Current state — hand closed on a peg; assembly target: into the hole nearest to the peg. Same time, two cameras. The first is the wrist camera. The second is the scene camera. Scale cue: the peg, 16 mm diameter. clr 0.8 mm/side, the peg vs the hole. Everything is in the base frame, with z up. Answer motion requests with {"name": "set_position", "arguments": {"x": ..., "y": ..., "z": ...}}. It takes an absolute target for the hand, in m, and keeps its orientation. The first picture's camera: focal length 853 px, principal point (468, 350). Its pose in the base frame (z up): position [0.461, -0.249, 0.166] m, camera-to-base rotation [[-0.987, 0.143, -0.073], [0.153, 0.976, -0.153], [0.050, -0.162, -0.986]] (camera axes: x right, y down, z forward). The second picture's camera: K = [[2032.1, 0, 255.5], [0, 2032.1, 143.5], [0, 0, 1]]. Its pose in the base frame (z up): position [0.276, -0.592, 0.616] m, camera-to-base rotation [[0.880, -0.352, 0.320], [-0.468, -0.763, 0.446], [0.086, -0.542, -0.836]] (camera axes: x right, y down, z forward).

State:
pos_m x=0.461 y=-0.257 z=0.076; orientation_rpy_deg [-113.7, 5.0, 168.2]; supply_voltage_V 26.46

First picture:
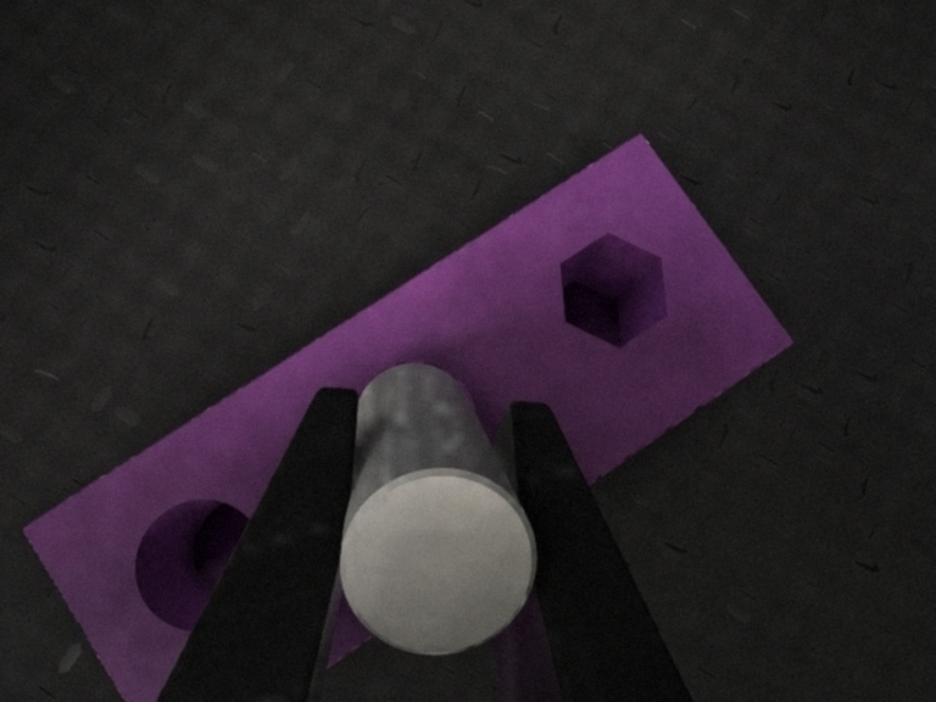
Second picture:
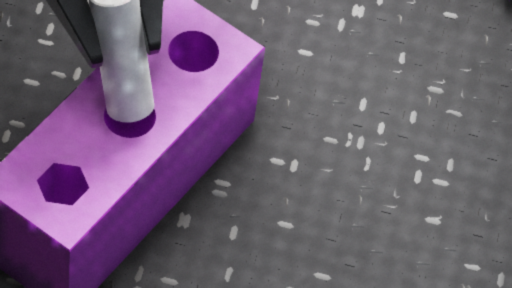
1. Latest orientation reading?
[-113.7, 5.0, 168.2]
